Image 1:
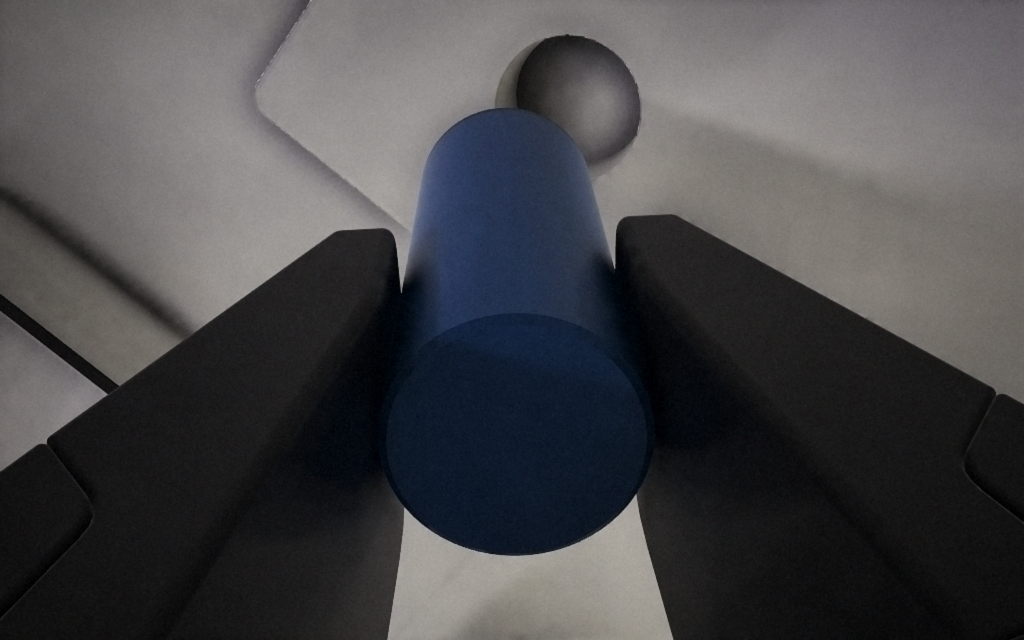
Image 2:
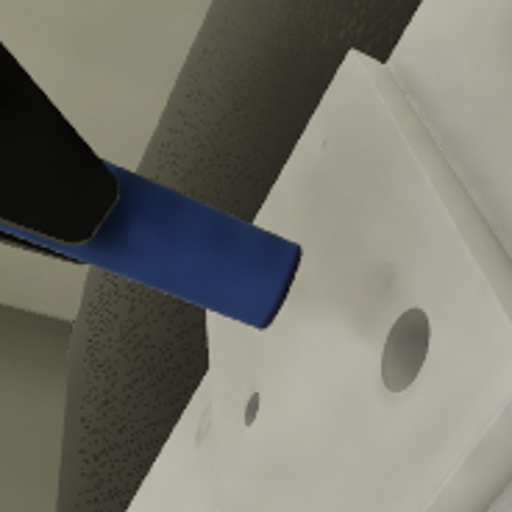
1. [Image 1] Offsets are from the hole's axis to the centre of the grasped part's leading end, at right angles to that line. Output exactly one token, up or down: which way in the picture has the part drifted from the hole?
down
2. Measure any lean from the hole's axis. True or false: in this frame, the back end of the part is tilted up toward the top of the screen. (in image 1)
False
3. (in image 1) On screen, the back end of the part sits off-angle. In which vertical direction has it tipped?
Down
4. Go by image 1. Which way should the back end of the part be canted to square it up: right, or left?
It should be canted left.
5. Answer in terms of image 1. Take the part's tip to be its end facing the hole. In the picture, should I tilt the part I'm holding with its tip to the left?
No
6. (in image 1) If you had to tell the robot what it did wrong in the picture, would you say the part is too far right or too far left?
I'd say it's too far left.
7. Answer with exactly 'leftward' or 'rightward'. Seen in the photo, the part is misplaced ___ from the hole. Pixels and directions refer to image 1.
leftward
